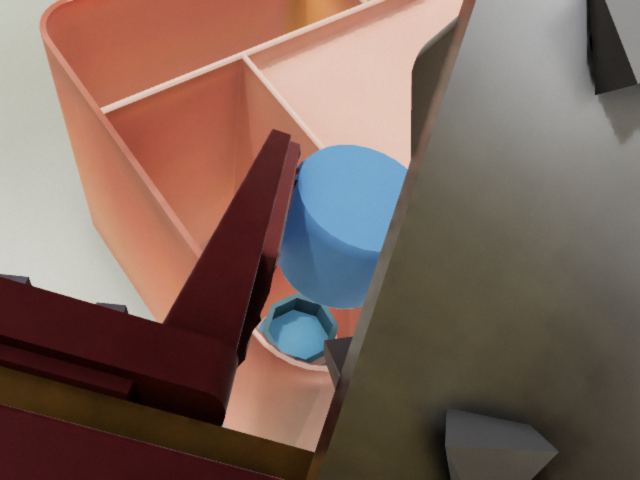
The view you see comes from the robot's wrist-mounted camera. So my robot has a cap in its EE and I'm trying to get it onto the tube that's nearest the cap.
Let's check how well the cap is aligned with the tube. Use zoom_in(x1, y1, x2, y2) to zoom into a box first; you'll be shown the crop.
zoom_in(160, 170, 460, 470)
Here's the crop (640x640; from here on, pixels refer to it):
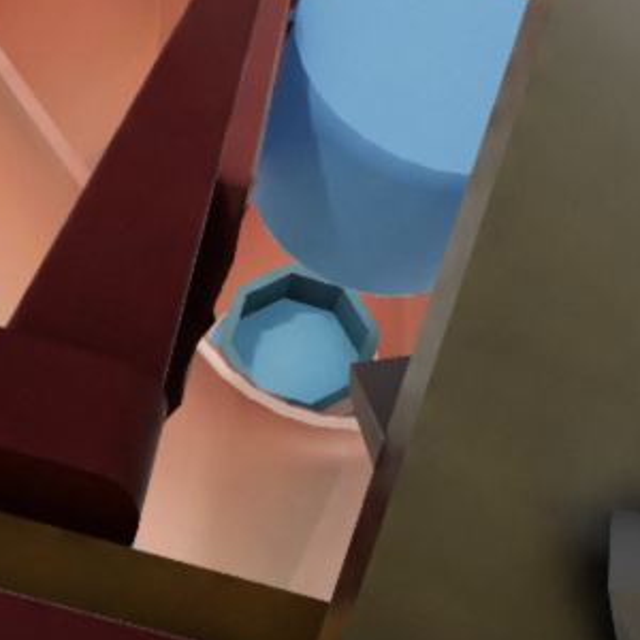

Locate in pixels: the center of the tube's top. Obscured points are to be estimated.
(301, 336)

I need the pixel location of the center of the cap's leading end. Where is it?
(368, 191)

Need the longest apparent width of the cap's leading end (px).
258 px

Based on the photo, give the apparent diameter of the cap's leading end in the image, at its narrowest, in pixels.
197 px

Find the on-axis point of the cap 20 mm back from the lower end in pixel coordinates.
(435, 60)

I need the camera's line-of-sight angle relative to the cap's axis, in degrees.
40°

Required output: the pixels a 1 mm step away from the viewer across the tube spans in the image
7.3

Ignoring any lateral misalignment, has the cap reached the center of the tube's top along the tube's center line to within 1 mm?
No

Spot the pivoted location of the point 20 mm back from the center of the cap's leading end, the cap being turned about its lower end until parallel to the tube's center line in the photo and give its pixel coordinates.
(409, 80)

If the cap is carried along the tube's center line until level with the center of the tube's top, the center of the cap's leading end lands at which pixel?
(307, 357)

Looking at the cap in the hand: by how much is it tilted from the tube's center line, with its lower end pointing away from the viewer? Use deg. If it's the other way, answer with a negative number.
-9

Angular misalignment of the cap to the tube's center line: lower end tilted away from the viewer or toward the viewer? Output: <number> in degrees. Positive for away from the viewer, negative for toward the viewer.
-9

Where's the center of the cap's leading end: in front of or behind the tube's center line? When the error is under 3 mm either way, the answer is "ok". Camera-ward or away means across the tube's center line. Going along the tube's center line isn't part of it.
ok

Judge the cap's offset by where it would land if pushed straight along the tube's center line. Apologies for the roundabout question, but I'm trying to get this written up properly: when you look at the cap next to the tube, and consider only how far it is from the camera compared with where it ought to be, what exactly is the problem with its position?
It's too close to the camera

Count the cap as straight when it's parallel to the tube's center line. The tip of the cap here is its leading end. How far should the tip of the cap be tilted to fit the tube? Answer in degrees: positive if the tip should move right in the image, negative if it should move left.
+4°

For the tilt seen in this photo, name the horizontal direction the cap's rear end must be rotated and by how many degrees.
Left, 4°

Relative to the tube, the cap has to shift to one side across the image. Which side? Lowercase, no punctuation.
left

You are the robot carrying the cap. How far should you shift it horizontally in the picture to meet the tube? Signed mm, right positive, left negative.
-1.6 mm
